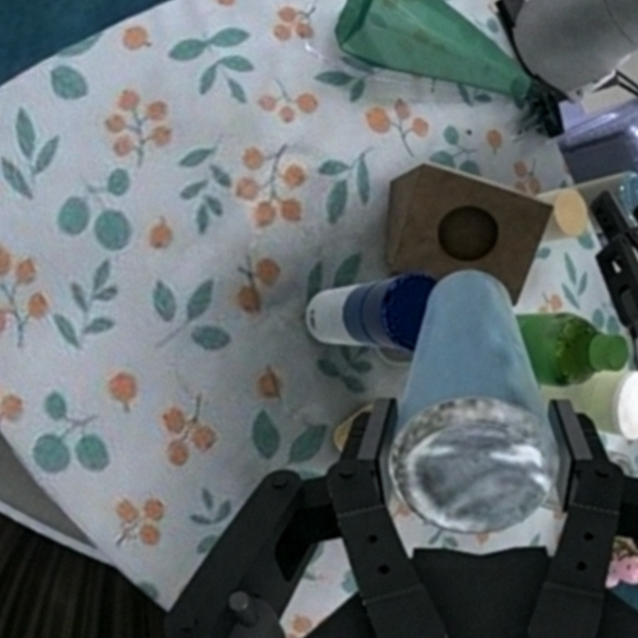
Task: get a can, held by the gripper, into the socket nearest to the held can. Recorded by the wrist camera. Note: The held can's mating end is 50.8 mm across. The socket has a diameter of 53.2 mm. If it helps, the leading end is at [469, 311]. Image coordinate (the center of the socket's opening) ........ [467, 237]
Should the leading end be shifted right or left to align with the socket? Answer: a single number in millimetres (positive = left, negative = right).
-1
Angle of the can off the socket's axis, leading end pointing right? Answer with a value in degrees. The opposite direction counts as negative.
0
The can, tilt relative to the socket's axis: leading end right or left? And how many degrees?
0°
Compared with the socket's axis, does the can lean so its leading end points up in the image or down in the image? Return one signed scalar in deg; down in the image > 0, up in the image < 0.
0
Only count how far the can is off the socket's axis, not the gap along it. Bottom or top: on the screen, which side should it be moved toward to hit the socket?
top
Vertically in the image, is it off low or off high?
Low
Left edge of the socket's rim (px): [435, 239]
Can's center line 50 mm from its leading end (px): [470, 346]
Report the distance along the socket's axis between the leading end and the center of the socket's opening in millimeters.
Hard to tell from nearly end-on: about 91 to 131 mm. A look from the side would settle it.
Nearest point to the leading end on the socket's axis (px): [469, 278]
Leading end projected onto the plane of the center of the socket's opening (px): [467, 261]
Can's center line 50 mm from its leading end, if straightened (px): [470, 346]
